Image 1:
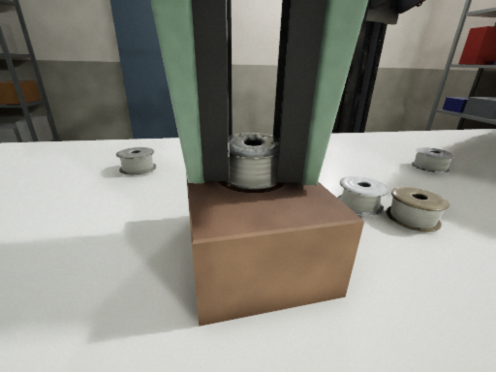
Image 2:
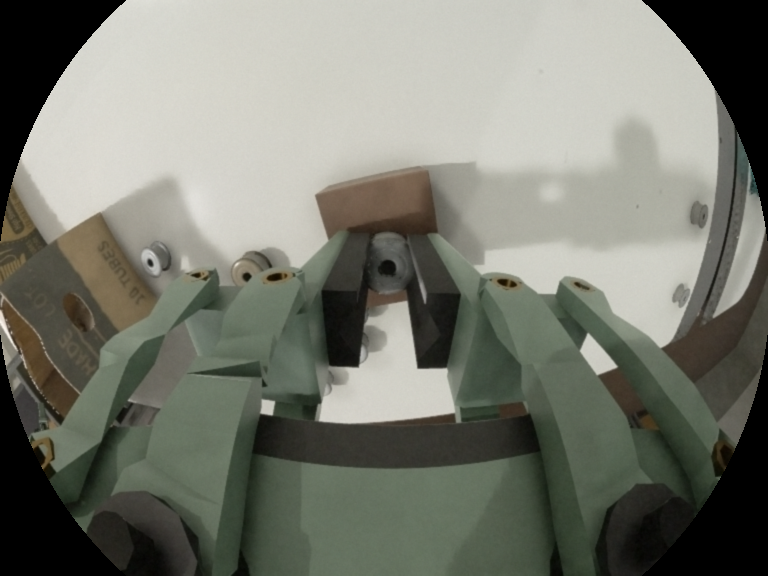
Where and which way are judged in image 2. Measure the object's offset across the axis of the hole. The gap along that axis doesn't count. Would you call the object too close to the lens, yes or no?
Yes

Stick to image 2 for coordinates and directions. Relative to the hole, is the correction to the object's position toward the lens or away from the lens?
Away from the lens

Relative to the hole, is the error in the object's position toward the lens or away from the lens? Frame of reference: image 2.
Toward the lens

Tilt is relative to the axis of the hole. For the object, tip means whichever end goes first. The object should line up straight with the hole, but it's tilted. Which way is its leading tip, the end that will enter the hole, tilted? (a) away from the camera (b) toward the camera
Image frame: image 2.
a

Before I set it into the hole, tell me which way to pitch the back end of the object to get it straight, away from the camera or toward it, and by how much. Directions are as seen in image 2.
Away from the camera by 5°
